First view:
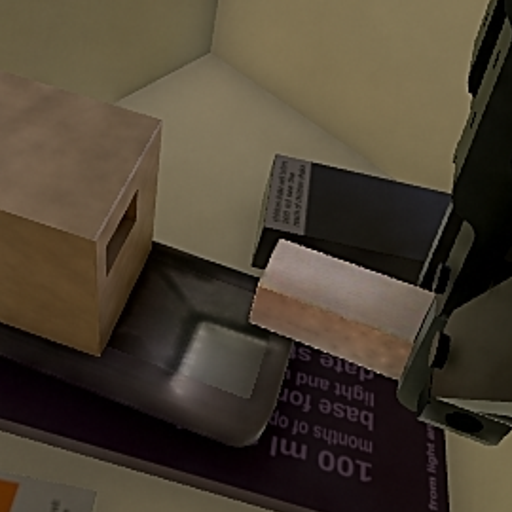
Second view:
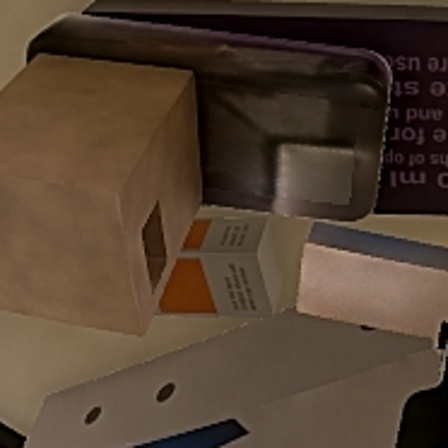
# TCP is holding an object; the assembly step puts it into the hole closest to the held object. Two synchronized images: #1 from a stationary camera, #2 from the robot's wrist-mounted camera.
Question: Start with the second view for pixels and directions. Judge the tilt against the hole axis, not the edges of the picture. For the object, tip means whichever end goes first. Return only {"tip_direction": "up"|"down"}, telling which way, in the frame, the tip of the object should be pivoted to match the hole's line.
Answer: {"tip_direction": "down"}
